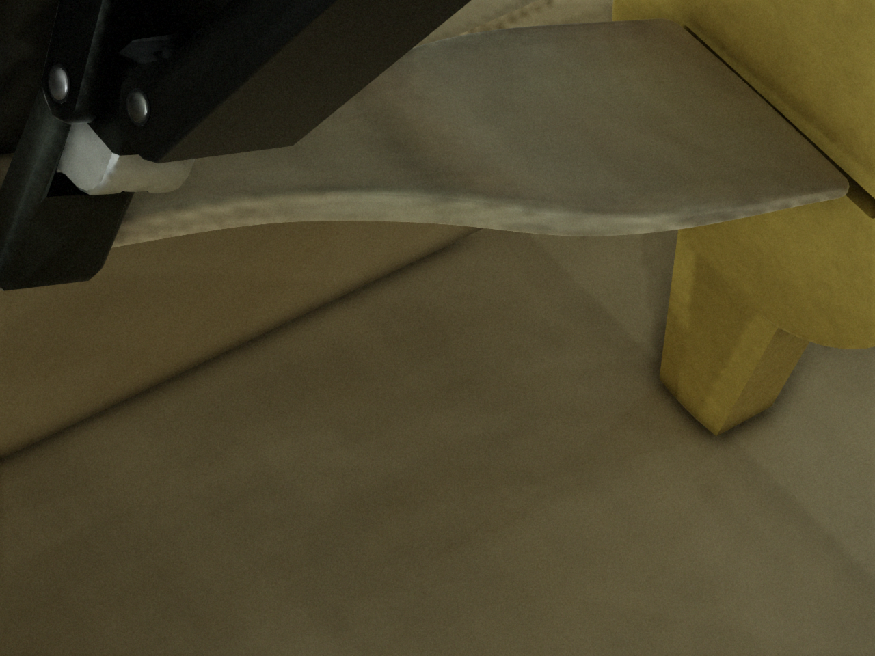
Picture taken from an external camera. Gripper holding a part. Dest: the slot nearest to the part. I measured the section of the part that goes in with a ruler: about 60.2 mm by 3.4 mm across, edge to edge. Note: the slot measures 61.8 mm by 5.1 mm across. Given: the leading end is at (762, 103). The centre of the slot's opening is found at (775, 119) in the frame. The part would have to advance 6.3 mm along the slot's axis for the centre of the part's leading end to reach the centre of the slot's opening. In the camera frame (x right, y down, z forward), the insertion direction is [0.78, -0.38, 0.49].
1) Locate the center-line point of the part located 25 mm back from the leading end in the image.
(675, 116)
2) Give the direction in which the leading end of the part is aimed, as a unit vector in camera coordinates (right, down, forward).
[0.76, -0.14, 0.64]
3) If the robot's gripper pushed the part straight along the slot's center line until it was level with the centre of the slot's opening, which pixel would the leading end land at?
(785, 93)
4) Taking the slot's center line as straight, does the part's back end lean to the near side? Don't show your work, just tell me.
yes
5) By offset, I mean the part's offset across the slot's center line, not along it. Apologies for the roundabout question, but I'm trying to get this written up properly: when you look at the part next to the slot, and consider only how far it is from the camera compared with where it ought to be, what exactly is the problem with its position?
It's too close to the camera
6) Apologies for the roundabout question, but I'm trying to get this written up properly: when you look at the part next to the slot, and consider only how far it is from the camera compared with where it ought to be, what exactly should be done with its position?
Move it farther from the camera
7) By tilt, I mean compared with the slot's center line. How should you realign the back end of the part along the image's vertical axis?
Tilt it down
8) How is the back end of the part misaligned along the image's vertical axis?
Tilted up
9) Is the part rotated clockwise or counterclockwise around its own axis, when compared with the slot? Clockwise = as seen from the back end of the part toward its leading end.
counterclockwise
